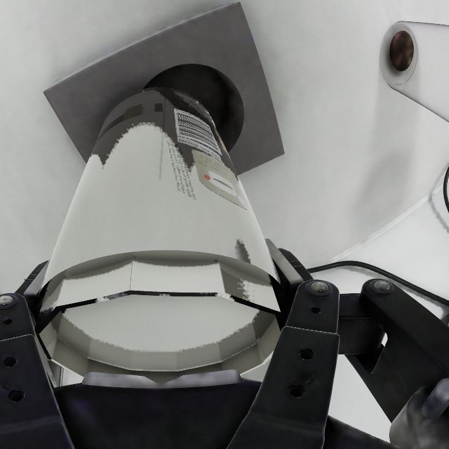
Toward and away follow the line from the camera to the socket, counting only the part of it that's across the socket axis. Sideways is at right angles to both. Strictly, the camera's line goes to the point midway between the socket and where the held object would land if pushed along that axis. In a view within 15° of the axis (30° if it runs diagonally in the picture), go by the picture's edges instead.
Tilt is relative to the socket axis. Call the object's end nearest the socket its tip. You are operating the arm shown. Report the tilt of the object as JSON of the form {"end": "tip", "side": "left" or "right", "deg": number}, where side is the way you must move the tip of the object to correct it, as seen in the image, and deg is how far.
{"end": "tip", "side": "left", "deg": 6}

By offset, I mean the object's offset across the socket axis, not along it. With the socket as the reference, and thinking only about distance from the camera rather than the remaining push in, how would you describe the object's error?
Further from the camera than the target

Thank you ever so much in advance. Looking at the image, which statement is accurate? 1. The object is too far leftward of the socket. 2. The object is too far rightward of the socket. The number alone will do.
1

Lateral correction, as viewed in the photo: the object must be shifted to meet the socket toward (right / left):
Right
